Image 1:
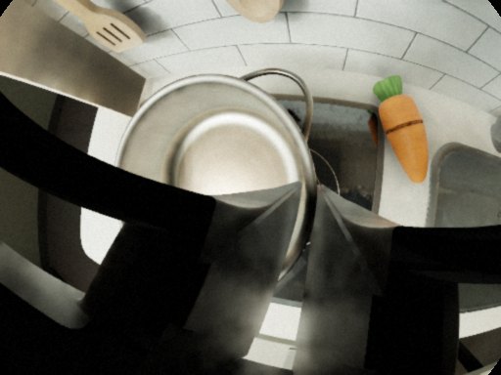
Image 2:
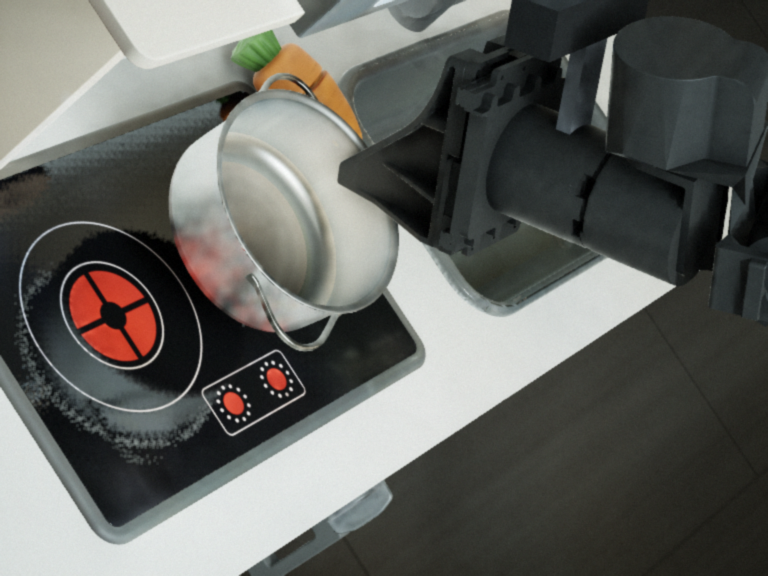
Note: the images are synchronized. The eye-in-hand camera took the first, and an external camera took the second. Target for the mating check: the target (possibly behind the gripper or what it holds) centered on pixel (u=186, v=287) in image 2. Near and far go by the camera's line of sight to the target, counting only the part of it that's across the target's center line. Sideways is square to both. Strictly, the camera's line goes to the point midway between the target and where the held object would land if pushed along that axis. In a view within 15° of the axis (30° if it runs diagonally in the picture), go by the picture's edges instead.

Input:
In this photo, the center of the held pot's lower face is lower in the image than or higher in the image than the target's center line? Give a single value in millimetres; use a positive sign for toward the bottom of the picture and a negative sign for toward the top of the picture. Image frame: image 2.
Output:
-0.8
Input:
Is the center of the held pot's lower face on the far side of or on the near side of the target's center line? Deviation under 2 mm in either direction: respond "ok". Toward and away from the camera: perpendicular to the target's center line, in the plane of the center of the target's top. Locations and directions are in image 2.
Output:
Far side
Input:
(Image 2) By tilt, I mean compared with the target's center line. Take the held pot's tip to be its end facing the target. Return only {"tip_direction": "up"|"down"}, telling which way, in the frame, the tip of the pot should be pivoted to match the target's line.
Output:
{"tip_direction": "down"}
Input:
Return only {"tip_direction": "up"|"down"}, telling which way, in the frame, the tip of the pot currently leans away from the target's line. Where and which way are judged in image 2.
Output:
{"tip_direction": "up"}
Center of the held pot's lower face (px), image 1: (227, 185)
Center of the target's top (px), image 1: (224, 190)
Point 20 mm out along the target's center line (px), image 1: (215, 189)
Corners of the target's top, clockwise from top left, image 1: (142, 104), (377, 111), (347, 308), (121, 245)
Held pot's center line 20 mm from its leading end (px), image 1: (215, 188)
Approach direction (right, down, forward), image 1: [0.26, 0.05, 0.96]
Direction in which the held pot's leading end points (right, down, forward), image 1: [0.29, -0.09, 0.95]
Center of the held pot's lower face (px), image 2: (245, 236)
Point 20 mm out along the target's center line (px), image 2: (208, 269)
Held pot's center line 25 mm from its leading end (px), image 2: (276, 219)
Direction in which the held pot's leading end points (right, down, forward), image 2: [-0.68, 0.34, 0.65]
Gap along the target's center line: 38.3 mm
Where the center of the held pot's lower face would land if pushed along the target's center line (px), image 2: (204, 271)
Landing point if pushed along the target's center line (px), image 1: (243, 188)
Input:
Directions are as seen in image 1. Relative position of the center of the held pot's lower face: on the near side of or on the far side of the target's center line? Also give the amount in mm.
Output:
17.8 mm to the near side
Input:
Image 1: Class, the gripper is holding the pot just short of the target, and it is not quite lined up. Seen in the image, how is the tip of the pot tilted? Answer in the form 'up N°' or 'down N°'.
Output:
up 8°
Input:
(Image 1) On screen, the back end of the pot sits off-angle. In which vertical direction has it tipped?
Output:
Down
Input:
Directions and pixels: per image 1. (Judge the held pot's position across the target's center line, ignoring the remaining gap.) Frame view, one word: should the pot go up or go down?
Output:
down
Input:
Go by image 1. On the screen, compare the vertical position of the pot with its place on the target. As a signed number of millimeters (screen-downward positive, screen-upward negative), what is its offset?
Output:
-3.7 mm
